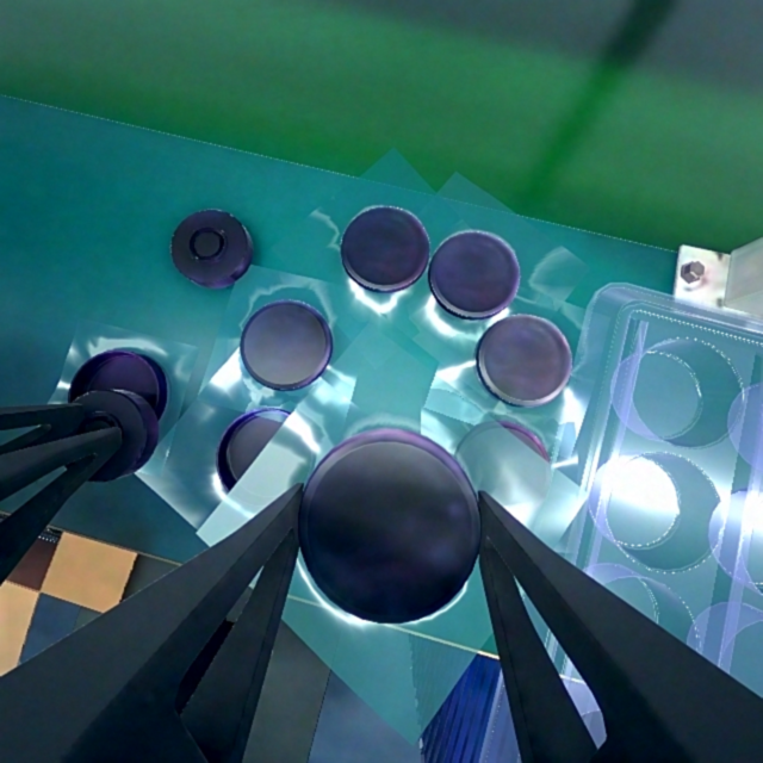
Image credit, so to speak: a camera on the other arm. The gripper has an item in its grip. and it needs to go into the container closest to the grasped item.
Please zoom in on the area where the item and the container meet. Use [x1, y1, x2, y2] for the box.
[0, 280, 320, 600]
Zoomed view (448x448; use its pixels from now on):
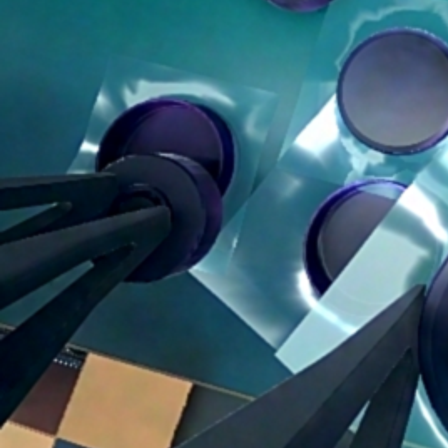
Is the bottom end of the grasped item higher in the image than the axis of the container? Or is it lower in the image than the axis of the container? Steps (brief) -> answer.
Leading end at x=166, y=214, container at x=158, y=161
Gap along the axis ≈ 6.7 mm
Pushed straight in, it lands at x=179, y=213
Its miss has a component of 53.1 px down in the image
Scale that way ≈ 2.13 px/mm
Offset = 53.1 / 2.13 = 24.9 mm
Answer: lower
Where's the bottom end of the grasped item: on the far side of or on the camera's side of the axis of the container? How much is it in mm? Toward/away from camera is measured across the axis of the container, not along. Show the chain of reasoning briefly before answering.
Leading end at x=166, y=214, container at x=158, y=161
Gap along the axis ≈ 6.7 mm
Pushed straight in, it lands at x=179, y=213
Its miss has a component of 24.6 px towards the camera
Scale that way ≈ 2.09 px/mm
Offset = 24.6 / 2.09 = 11.8 mm
Answer: 11.8 mm to the camera's side
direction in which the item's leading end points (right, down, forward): [0.01, 0.08, 1.00]
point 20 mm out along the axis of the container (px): x=113, y=158
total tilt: 1°
